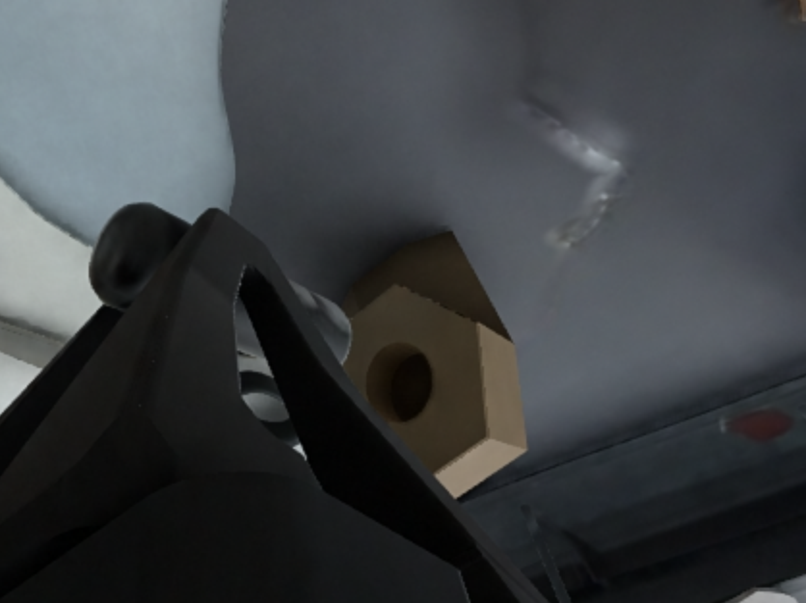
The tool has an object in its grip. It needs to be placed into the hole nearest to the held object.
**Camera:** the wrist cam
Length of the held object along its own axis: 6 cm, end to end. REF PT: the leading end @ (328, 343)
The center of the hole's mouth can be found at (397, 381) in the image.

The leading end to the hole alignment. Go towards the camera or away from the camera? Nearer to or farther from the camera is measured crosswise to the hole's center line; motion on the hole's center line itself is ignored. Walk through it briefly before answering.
Leading end at (328, 343), hole at (397, 381)
Gap along the axis ≈ 30.3 mm
Pushed straight in, it lands at (394, 370)
Its miss has a component of 6.6 px away from the camera
Scale that way ≈ 3.61 px/mm
Offset = 6.6 / 3.61 = 1.8 mm
Answer: towards
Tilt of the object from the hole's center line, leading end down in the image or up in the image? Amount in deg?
down, 1°
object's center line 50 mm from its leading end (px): (157, 268)
